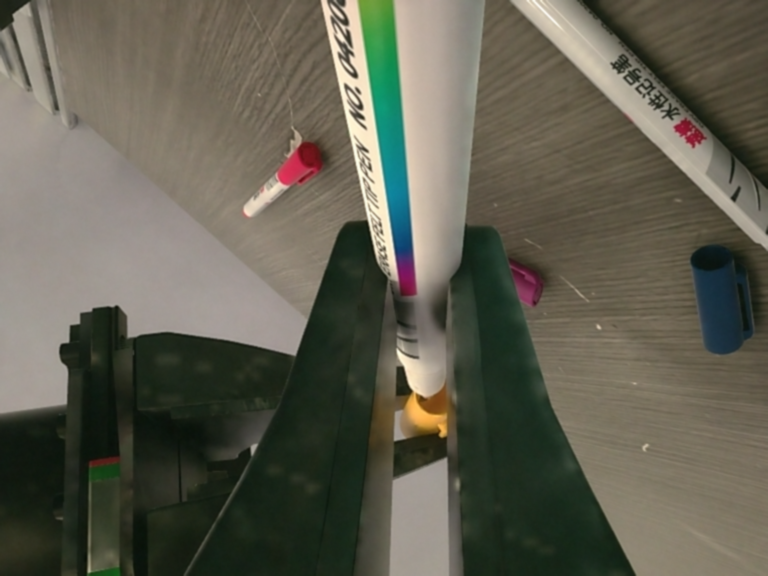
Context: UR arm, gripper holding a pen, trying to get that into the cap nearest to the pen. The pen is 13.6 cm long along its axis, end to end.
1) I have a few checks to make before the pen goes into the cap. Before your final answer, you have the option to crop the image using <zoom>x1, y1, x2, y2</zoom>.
<zoom>380, 330, 490, 440</zoom>
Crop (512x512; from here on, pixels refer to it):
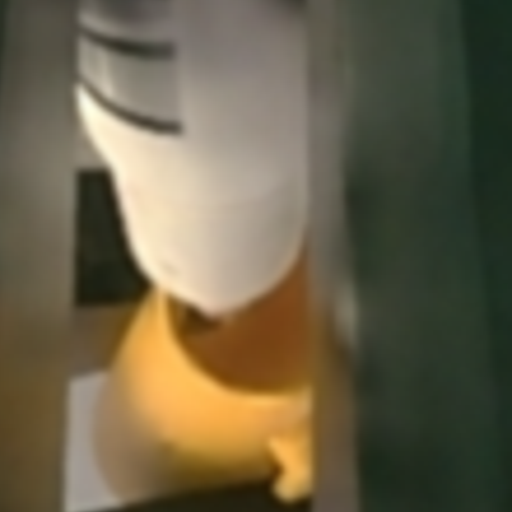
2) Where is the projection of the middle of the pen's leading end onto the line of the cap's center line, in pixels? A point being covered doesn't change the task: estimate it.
[266, 294]
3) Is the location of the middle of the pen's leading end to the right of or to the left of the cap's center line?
left
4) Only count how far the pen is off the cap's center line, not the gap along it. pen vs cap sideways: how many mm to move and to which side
2.3 mm, right
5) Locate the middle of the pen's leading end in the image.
[221, 302]
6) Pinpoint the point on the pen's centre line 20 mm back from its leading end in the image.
[214, 196]
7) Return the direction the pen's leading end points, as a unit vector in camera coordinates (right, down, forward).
[0.08, 0.40, 0.91]
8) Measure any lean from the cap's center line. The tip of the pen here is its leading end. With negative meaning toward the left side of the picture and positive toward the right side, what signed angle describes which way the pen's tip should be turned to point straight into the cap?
-7°
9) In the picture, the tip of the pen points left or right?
right
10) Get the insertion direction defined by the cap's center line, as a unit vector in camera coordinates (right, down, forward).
[-0.05, 0.39, 0.92]
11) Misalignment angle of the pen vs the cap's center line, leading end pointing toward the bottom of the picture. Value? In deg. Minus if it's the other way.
1
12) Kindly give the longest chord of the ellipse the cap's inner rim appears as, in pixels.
180 px
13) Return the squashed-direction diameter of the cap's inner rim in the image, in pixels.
170 px
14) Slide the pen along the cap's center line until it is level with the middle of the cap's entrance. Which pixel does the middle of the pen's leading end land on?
[218, 307]
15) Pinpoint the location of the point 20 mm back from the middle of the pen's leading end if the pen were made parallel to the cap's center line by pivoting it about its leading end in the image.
[273, 202]
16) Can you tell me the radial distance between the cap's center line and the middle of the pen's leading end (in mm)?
2.4 mm
